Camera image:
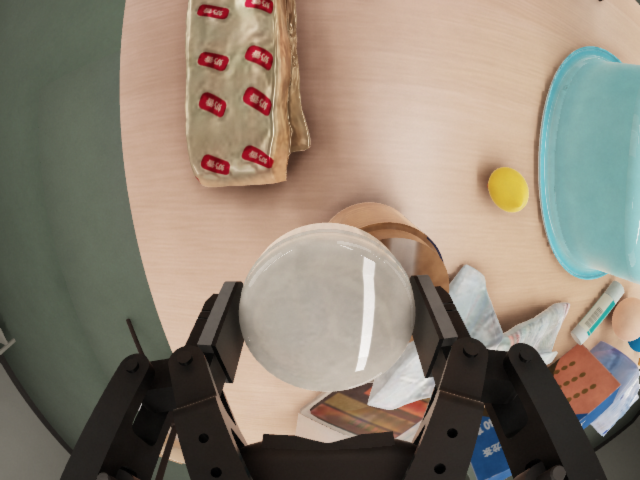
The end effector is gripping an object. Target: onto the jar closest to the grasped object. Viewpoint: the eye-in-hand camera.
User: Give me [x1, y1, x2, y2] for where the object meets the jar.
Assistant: [120, 70, 480, 430]
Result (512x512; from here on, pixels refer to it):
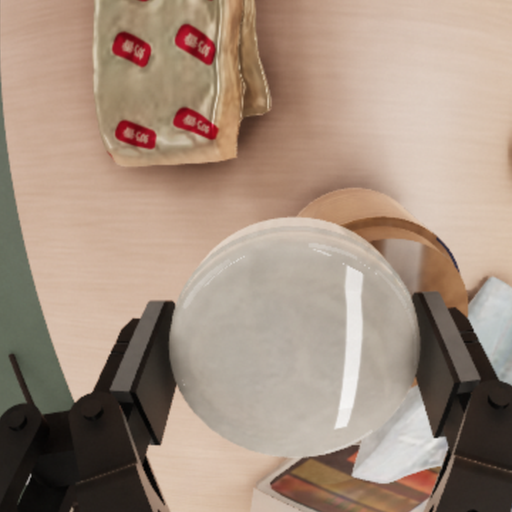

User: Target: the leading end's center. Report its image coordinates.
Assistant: (294, 328)

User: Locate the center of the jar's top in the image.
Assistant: (383, 327)

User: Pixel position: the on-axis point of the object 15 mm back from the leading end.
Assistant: (294, 351)

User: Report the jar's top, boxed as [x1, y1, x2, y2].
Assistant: [289, 237, 468, 398]

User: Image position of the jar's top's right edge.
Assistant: (469, 301)

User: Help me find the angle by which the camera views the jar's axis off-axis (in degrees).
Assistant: 34°

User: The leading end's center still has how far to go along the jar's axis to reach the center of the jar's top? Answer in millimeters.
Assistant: 5.3 mm

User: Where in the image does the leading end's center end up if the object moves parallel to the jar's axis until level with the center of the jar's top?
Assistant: (294, 320)

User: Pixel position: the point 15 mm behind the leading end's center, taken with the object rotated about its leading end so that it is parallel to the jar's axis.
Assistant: (295, 356)

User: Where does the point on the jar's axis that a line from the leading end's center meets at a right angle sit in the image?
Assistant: (386, 335)

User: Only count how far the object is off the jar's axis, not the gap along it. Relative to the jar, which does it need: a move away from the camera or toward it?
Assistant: away

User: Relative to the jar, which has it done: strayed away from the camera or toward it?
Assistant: toward

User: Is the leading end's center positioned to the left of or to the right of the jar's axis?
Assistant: left

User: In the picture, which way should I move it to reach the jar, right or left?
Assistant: right

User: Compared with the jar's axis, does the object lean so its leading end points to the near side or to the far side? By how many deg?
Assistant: far side, 6°

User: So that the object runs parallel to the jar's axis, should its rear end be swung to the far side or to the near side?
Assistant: far side
